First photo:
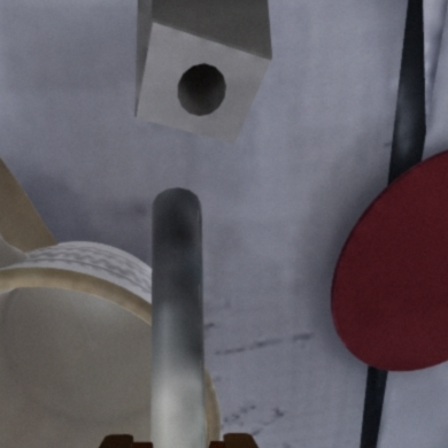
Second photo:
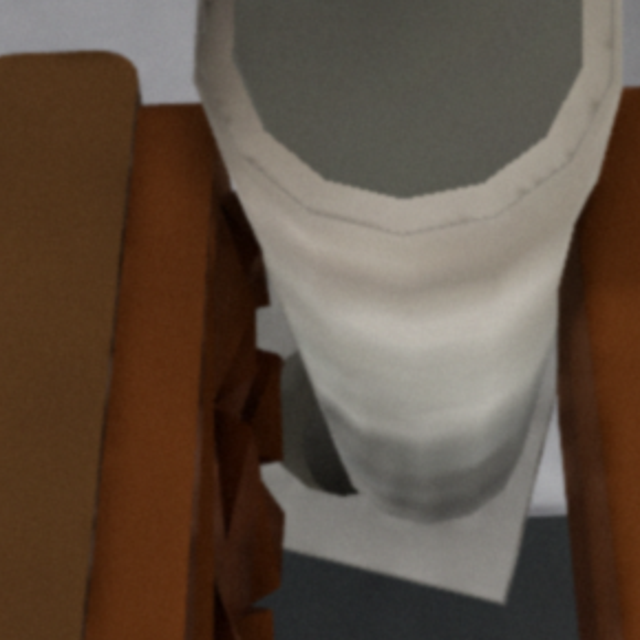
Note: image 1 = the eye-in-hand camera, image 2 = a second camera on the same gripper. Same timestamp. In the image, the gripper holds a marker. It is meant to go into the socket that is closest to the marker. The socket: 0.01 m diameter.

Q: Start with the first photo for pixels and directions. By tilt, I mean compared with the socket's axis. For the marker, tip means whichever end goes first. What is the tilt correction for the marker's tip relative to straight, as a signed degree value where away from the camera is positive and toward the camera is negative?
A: +4°
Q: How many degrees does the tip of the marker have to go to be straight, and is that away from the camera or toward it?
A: 4°, away from the camera
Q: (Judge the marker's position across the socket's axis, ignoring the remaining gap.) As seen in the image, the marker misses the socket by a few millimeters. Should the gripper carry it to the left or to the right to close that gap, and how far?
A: To the right, 5.1 mm
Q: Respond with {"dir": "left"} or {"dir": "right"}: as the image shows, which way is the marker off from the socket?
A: {"dir": "left"}
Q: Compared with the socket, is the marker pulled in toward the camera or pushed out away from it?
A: Pulled in
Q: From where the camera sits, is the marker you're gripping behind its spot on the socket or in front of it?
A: In front
